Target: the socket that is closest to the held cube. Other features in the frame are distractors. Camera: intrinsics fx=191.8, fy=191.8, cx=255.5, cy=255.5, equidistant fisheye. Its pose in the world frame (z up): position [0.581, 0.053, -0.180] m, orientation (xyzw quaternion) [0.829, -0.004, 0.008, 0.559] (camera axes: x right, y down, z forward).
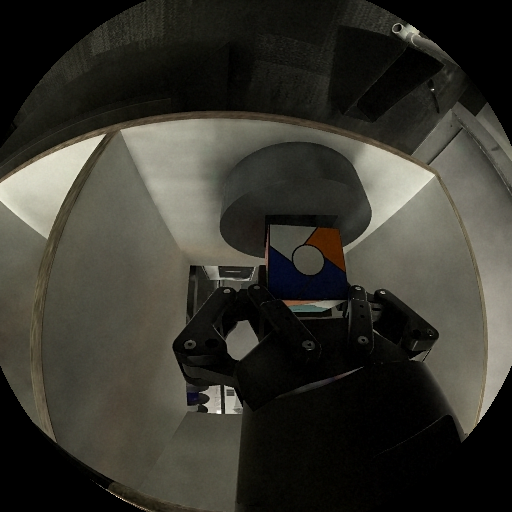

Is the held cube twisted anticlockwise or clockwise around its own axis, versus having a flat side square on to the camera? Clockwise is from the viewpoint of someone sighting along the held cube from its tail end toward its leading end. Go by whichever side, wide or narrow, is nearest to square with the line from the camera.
Clockwise
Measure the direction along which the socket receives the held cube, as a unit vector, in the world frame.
[0.00, 0.00, -1.00]
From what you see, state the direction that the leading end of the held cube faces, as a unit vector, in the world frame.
[0.06, -0.04, -1.00]
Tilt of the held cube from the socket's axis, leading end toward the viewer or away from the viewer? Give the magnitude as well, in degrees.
Away, 3°
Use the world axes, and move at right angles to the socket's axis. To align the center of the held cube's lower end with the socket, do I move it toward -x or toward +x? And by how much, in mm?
-x, 0.7 mm
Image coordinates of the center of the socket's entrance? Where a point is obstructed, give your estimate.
(297, 233)
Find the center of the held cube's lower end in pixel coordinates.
(298, 243)
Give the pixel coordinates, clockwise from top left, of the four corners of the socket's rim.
(265, 214), (338, 215), (319, 246), (264, 247)
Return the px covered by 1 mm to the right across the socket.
1.1
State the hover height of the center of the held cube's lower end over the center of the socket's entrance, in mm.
8.4 mm
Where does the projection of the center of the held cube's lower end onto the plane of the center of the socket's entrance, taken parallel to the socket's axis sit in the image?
(297, 234)
